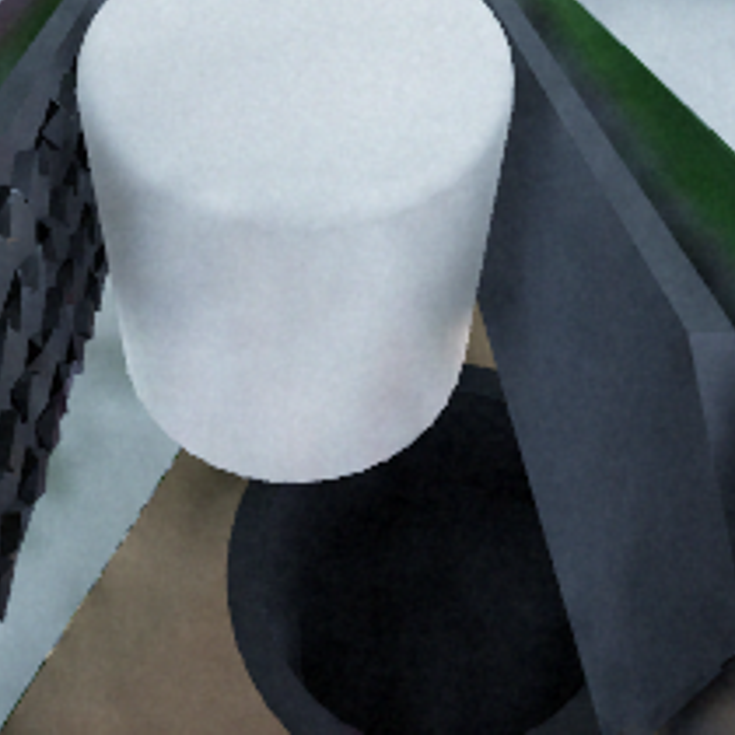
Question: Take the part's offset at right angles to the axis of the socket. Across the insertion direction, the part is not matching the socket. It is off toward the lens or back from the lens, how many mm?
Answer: Back from the lens, 15.9 mm.

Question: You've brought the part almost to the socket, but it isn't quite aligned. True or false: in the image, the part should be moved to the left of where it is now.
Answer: False

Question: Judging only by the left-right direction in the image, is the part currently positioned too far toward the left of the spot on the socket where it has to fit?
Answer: Yes

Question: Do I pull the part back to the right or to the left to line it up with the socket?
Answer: right

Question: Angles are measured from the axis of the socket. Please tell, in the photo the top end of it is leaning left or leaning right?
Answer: right

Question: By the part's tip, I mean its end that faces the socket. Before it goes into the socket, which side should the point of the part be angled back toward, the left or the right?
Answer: It should be angled back toward the right.

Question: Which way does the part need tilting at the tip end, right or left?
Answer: Right

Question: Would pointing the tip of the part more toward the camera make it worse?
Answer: No
